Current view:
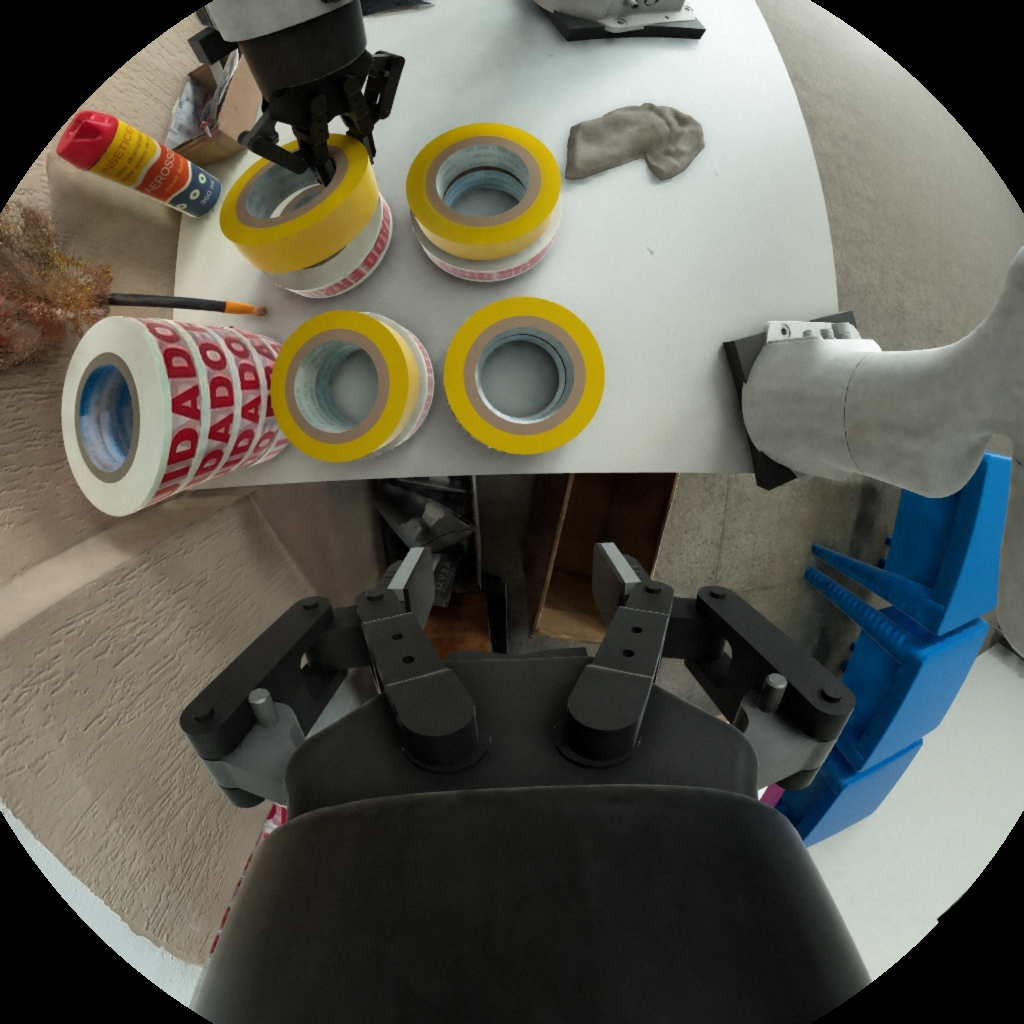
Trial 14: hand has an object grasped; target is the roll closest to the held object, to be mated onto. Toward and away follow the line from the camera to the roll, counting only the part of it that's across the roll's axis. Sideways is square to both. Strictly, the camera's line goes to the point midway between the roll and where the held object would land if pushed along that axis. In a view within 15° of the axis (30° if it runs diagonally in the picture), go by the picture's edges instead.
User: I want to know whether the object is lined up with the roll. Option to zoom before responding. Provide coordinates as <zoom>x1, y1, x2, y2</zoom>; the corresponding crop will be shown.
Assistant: <zoom>240, 130, 510, 400</zoom>
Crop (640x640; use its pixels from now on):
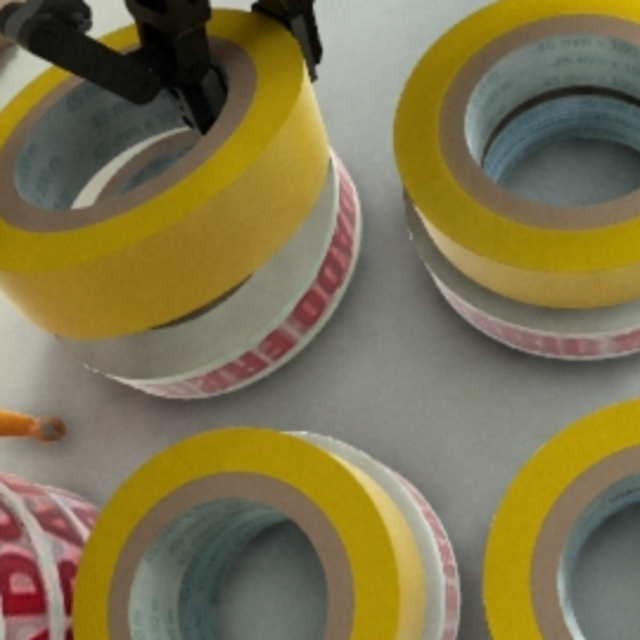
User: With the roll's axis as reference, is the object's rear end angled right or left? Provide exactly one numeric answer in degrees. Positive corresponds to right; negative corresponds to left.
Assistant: 14
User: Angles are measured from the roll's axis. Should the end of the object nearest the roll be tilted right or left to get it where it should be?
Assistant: right
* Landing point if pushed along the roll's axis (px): [211, 241]
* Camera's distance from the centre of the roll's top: 44.7 cm
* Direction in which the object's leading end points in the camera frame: [-0.06, 0.02, 1.00]
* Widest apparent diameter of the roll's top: 338 px
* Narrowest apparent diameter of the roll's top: 247 px
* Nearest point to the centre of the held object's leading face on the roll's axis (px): [121, 181]
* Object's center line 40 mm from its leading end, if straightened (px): [108, 157]
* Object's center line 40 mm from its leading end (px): [119, 128]
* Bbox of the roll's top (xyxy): [37, 84, 335, 379]
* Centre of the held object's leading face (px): [158, 198]
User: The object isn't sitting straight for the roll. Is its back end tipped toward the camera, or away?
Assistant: Away
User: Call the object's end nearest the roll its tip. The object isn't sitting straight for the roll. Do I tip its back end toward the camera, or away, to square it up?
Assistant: Toward
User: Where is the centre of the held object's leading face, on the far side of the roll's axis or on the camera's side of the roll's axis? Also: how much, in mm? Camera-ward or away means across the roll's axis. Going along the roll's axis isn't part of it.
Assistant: Camera's side, 20.3 mm
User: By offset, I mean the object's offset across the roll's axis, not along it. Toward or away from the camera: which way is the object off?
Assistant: Toward the camera
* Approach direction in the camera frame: [-0.02, -0.29, 0.96]
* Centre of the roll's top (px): [176, 224]
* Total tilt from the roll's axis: 18 deg
